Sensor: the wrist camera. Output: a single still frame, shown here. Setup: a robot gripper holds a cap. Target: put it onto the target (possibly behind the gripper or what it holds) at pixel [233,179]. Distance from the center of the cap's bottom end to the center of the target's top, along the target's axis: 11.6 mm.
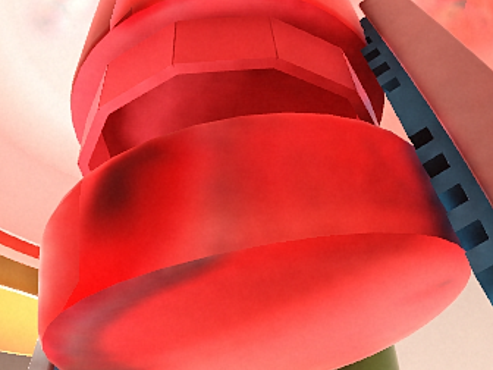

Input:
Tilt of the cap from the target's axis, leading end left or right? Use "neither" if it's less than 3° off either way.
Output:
left
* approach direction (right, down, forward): [-0.08, -0.74, 0.67]
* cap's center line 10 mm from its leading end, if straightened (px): (253, 334)
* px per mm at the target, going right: 7.4
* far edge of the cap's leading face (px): (251, 320)
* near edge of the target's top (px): (223, 57)
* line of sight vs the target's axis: 53°
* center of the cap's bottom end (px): (246, 254)
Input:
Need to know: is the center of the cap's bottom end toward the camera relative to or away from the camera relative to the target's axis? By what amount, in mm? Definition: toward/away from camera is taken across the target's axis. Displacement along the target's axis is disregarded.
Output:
0.2 mm toward
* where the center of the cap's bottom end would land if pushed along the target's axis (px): (240, 177)
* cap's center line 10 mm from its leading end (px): (262, 332)
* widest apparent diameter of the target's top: 301 px
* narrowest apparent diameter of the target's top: 191 px
